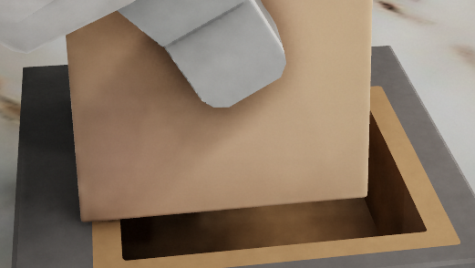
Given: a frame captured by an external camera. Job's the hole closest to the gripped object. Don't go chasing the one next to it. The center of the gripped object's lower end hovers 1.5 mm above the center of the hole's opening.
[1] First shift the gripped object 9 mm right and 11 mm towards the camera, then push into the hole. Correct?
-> No. Roll the gripped object 2.2° counterclockwise, as seen from its tail end. Then make that move, and push it straight in.

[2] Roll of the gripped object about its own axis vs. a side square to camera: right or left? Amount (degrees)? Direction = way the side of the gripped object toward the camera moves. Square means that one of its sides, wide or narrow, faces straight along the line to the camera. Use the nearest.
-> Right, 3.1°
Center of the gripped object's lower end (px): [217, 139]
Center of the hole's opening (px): [258, 168]
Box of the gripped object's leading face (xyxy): [81, 72, 369, 224]
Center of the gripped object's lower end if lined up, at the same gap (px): [258, 162]
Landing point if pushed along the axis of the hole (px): [218, 145]
